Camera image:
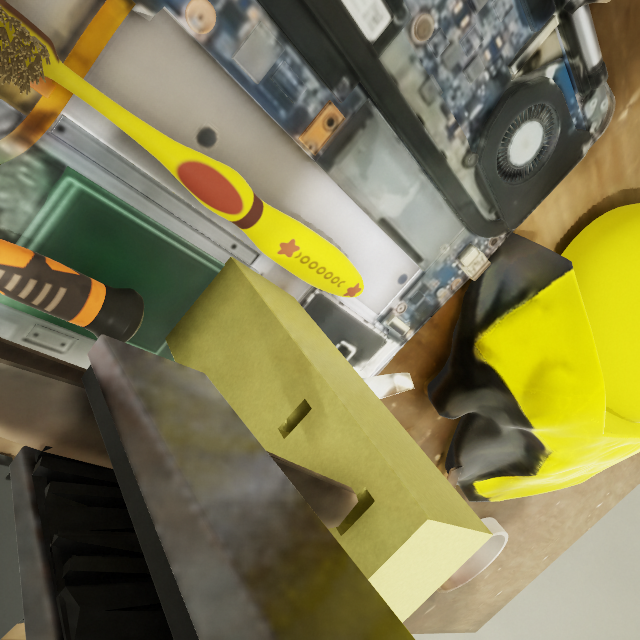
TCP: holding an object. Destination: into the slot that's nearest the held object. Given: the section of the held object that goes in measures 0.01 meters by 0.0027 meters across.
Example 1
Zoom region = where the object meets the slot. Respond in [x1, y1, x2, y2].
[270, 440, 400, 570]
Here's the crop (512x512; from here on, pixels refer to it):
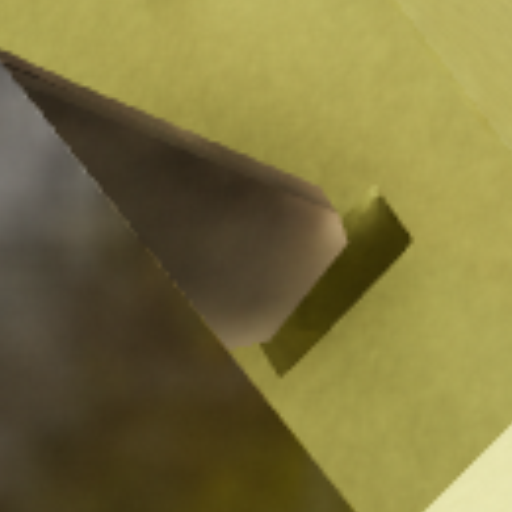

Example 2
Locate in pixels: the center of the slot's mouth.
[327, 281]

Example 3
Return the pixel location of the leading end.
[300, 278]

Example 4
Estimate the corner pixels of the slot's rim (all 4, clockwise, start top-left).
[374, 183], [414, 242], [280, 380], [244, 319]

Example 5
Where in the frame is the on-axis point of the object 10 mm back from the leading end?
[179, 235]

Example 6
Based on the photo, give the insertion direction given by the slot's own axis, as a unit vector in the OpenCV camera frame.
[0.59, 0.39, 0.70]

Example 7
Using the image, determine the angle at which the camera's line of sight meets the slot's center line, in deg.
34

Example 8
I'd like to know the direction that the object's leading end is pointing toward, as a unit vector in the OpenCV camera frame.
[0.67, 0.45, 0.59]

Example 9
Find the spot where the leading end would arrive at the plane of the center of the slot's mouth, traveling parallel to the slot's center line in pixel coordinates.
[336, 285]

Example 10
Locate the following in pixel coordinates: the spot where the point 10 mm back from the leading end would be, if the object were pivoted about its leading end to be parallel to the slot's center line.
[194, 255]

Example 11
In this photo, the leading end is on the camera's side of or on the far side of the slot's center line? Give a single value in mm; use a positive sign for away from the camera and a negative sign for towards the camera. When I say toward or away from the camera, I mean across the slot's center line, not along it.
-1

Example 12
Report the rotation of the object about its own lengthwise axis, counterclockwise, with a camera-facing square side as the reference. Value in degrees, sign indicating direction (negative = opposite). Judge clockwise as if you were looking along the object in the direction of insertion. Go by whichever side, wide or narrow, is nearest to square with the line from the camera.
-30

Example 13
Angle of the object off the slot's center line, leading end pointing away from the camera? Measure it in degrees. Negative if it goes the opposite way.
-8

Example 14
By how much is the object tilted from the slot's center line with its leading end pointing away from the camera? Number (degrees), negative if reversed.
-8

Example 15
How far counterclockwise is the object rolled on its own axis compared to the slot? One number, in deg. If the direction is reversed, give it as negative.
+5

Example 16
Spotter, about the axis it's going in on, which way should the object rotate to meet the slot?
Clockwise

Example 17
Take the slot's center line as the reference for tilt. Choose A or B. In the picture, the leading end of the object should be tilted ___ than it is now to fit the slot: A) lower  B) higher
B

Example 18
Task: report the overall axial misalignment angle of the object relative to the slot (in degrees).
9

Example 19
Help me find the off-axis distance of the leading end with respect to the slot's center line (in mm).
1
